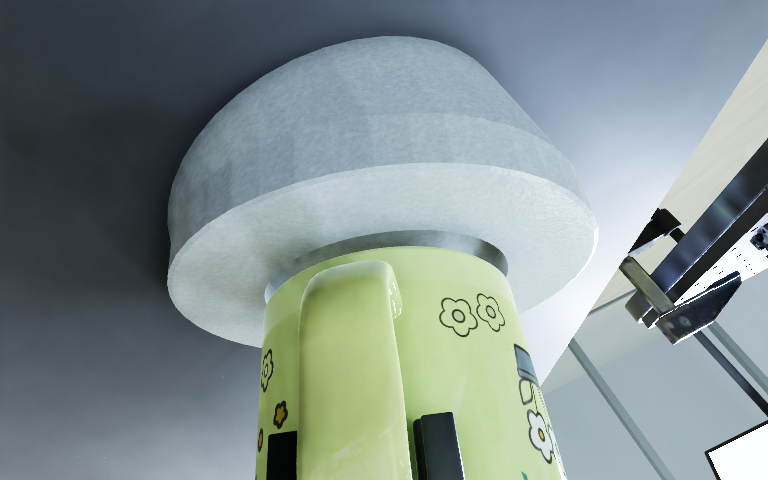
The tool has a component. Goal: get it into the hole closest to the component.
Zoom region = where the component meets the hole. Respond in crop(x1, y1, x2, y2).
crop(100, 10, 570, 480)
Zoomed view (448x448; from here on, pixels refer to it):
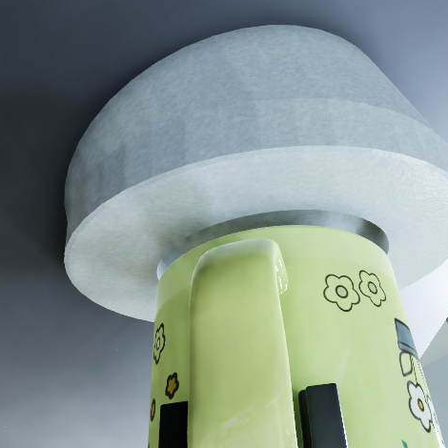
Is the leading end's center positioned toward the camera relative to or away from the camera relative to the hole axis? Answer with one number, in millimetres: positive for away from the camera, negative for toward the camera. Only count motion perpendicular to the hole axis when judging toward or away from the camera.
-5.9
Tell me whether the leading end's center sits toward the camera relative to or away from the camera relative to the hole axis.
toward
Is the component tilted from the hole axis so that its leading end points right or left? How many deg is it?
right, 1°
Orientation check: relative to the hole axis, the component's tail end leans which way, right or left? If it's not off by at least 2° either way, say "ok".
ok
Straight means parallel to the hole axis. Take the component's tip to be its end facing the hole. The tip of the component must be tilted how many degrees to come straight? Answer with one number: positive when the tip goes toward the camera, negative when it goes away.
+5°
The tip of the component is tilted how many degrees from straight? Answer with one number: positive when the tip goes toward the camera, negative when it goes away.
-5°
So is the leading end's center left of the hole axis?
yes
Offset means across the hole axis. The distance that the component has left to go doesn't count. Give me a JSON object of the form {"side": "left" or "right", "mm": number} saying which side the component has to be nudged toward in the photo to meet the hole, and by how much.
{"side": "right", "mm": 0.8}
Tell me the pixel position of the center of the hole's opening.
(274, 268)
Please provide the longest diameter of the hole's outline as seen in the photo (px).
233 px
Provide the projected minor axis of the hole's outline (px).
93 px
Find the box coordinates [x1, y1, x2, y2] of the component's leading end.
[157, 222, 390, 331]
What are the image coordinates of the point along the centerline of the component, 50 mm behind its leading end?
(292, 437)
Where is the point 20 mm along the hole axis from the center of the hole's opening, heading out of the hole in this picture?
(281, 319)
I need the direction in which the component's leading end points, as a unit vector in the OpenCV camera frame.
[-0.10, -0.82, 0.56]
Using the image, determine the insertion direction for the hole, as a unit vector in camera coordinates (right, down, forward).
[-0.12, -0.87, 0.48]
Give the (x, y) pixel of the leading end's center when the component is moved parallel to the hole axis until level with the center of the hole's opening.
(271, 262)
